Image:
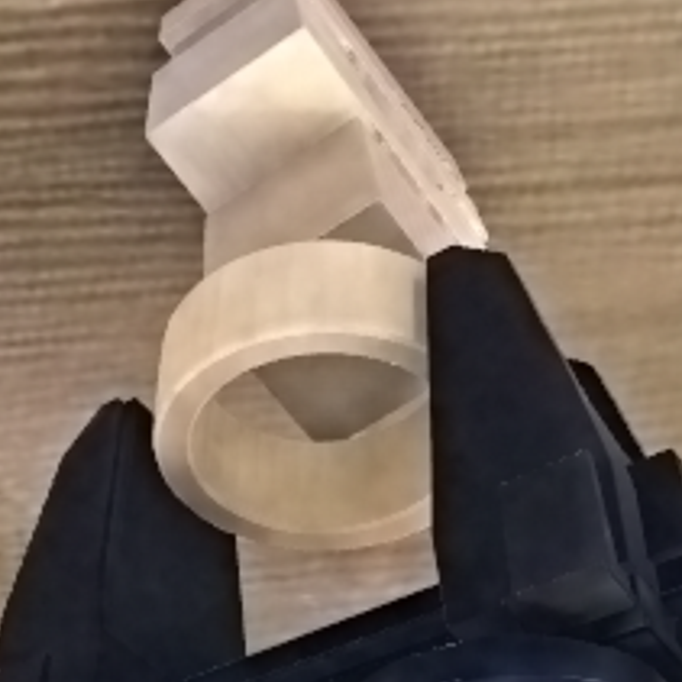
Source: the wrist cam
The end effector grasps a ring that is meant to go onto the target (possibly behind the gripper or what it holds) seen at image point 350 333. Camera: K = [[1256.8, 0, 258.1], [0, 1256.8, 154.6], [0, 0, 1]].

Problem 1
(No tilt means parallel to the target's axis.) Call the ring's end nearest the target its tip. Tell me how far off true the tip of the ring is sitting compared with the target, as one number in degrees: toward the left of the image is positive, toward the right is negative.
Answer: -5°
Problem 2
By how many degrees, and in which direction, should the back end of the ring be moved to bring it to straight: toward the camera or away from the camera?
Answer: 15°, toward the camera
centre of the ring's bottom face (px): (321, 360)
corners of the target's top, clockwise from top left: (198, 313), (380, 195), (498, 352), (322, 459)
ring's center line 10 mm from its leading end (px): (323, 420)
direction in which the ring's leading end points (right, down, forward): [0.02, -0.61, 0.79]
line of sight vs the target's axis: 31°
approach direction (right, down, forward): [-0.03, -0.38, 0.92]
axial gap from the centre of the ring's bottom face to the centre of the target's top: 7 mm
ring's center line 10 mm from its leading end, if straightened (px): (328, 403)
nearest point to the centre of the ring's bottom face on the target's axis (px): (355, 361)
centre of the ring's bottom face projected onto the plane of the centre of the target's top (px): (317, 331)
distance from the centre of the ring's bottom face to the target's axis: 4 mm
